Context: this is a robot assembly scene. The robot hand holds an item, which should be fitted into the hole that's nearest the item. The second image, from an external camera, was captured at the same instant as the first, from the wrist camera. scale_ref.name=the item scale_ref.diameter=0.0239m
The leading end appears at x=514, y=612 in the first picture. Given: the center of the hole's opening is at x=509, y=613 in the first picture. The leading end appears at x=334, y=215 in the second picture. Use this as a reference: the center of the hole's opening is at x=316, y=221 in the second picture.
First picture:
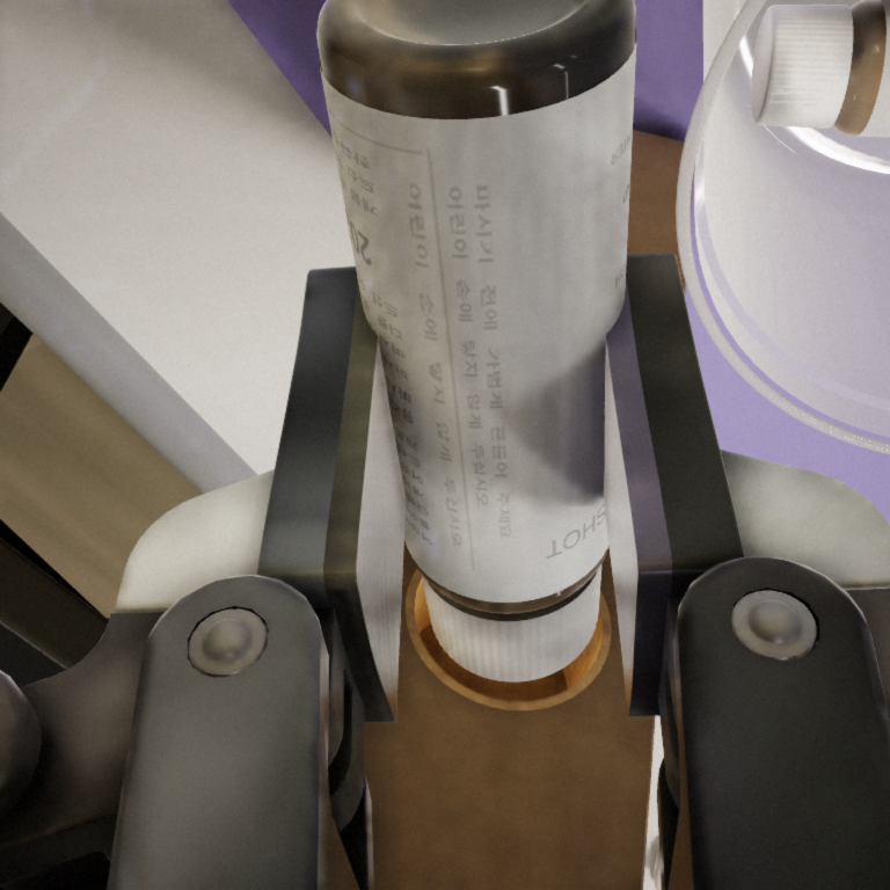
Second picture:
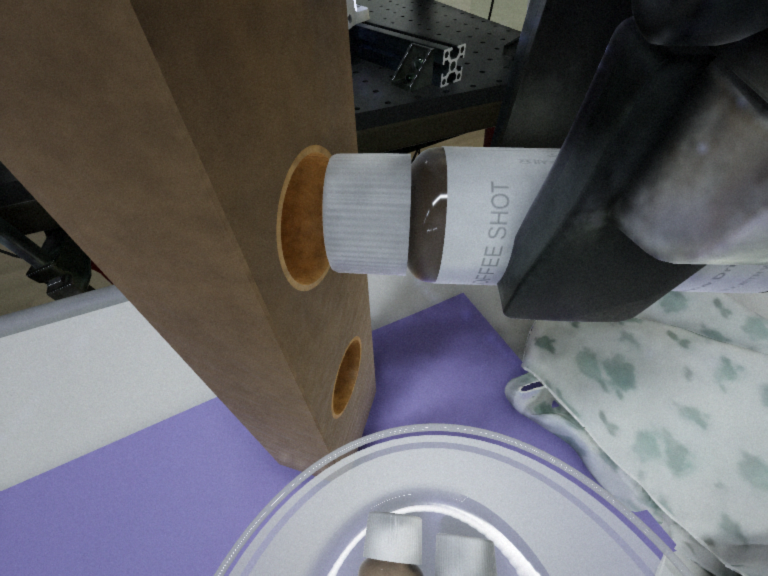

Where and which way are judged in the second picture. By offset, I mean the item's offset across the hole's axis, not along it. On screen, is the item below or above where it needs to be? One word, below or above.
above

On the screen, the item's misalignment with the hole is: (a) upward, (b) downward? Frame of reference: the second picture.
(a) upward

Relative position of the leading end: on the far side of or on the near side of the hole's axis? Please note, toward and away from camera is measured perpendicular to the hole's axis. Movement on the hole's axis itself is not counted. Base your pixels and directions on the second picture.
Near side

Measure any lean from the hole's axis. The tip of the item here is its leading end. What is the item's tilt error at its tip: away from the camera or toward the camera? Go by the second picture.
The tip is off by 11° toward the camera.

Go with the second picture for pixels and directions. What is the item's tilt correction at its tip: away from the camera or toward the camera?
The tip needs 11° away from the camera.

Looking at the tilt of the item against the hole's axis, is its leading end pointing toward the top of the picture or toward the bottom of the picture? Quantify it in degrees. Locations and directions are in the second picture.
Down, 7°

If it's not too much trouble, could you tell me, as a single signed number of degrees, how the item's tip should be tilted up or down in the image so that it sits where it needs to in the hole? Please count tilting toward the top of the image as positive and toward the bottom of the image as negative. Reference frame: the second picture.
+7°
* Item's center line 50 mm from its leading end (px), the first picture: x=492, y=294
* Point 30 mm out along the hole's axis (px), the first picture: x=560, y=469
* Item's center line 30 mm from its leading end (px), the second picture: x=498, y=219
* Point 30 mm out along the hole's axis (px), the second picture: x=475, y=247
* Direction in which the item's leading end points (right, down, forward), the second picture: [-1.00, -0.03, 0.03]
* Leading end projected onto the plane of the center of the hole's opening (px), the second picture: x=313, y=212
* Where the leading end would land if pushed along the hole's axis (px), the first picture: x=508, y=629

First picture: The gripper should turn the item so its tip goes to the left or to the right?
So the tip goes to the left.
